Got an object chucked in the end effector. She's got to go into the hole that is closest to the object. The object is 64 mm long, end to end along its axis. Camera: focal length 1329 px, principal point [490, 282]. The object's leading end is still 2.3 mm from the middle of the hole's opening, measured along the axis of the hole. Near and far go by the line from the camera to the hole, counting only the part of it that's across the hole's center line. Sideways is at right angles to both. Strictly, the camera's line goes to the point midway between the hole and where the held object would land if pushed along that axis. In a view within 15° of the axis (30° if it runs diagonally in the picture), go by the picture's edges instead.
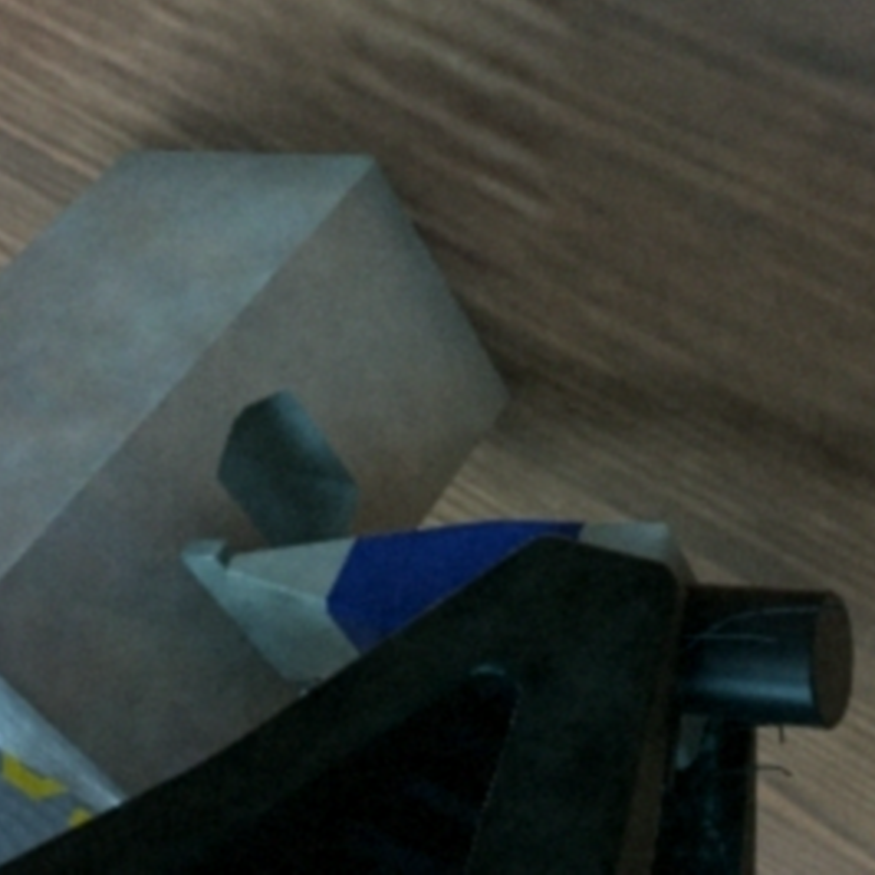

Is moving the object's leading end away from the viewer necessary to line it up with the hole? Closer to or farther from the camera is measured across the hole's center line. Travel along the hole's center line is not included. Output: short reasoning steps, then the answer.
Leading end at [238, 611], hole at [292, 483]
Gap along the axis ≈ 2.3 mm
Pushed straight in, it lands at [225, 606]
Its miss has a component of 22.0 px toward the viewer
Scale that way ≈ 6.86 px/mm
Offset = 22.0 / 6.86 = 3.2 mm
Final answer: yes
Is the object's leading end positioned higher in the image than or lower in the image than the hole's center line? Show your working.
Leading end at [238, 611], hole at [292, 483]
Gap along the axis ≈ 2.3 mm
Pushed straight in, it lands at [225, 606]
Its miss has a component of 137.9 px toward the bottom of the picture
Scale that way ≈ 9.43 px/mm
Offset = 137.9 / 9.43 = 14.6 mm
Final answer: lower
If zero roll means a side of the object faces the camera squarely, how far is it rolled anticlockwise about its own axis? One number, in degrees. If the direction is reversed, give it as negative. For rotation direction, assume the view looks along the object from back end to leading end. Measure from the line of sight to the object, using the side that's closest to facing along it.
-32
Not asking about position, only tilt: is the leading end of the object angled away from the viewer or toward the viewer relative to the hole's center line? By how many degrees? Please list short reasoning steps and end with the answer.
If it were straight, the object would be seen about 42° from end-on
It's seen about 48° from end-on
Its back end leans 48 - 42 = 6° away from the viewer, so its leading end points toward the viewer
Final answer: 6° toward
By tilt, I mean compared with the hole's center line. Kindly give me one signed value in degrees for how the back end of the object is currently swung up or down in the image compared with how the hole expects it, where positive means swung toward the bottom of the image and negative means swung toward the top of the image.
-11°
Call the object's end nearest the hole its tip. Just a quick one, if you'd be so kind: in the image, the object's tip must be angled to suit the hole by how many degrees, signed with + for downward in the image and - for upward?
-11°
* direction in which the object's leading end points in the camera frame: [-0.85, 0.07, 0.53]
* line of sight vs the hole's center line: 42°
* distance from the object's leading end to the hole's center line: 15.0 mm
